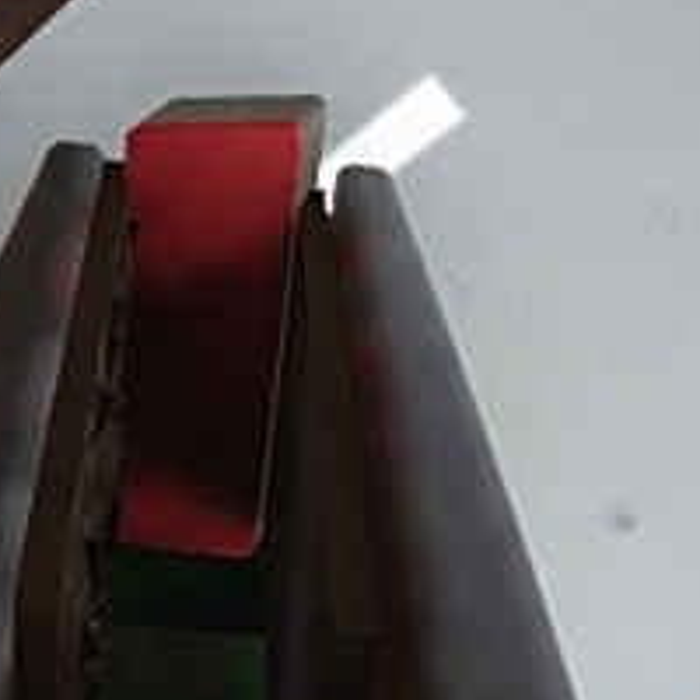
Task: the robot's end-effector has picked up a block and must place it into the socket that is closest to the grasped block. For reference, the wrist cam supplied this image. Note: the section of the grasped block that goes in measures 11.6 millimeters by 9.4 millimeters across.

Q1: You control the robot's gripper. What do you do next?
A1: Twist the block 12 degrees anticlockwise, as seen from its rear end. Then push it straight in.

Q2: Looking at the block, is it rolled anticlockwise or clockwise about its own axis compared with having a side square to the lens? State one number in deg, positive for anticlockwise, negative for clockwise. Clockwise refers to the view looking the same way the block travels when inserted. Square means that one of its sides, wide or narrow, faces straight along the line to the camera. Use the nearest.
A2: -14

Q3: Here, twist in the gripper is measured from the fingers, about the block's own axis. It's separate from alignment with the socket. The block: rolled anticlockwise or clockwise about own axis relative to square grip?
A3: Clockwise
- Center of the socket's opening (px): (194, 581)
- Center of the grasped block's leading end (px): (196, 526)
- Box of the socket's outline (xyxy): [83, 528, 294, 640]
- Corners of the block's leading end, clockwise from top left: (147, 485), (278, 511), (249, 571), (109, 542)
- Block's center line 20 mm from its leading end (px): (212, 289)
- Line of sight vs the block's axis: 58 degrees
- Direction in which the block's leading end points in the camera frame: [-0.05, 0.85, 0.52]
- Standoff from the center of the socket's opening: 5.1 mm
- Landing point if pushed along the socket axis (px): (192, 580)
